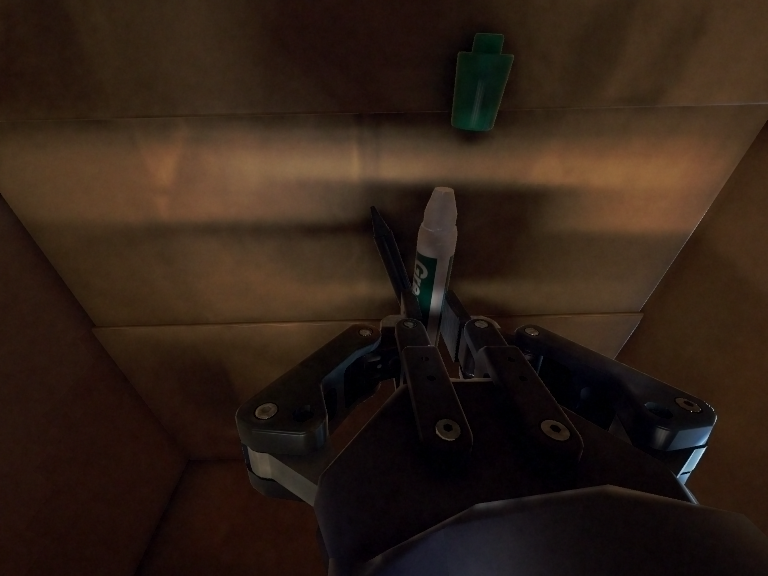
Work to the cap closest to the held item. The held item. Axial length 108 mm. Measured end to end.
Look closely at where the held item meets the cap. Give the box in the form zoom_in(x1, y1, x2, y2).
zoom_in(370, 90, 570, 290)
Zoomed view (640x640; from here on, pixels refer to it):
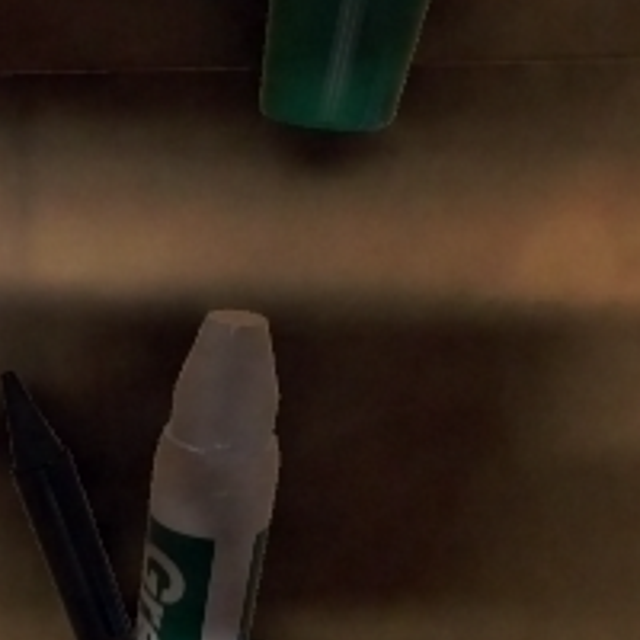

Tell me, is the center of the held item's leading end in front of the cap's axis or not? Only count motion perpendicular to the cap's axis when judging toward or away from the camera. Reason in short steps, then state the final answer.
Leading end at x=237, y=317, cap at x=325, y=115
Gap along the axis ≈ 23.8 mm
Pushed straight in, it lands at x=270, y=121
Its miss has a component of 11.2 px toward the viewer
Scale that way ≈ 1.66 px/mm
Offset = 11.2 / 1.66 = 6.7 mm
So: Yes

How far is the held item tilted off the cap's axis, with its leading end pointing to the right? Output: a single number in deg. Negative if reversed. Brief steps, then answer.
Leading end at x=237, y=317
30 mm back along its center line: x=208, y=520
If it were straight, that would be at x=204, y=510
The difference has a component of 5.4 px to the right
At about 6.67 px/mm, that's 5.4 / 6.67 = 0.8 mm
Its rear end leans asin(0.8 / 30) = 2° that way, so its leading end points to the left
So: -2

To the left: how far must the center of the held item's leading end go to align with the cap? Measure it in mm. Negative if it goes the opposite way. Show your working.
Leading end at x=237, y=317, cap at x=325, y=115
Gap along the axis ≈ 23.8 mm
Pushed straight in, it lands at x=270, y=121
Its miss has a component of 53.1 px to the left
Scale that way ≈ 8.38 px/mm
Offset = 53.1 / 8.38 = 6.3 mm
So: -6.3

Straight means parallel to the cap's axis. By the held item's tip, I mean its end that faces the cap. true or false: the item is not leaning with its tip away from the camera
false

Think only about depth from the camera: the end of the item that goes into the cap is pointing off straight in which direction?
Away from the camera

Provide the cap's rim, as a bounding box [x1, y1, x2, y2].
[265, 103, 385, 129]

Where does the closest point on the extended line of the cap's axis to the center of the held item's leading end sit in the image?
x=287, y=306
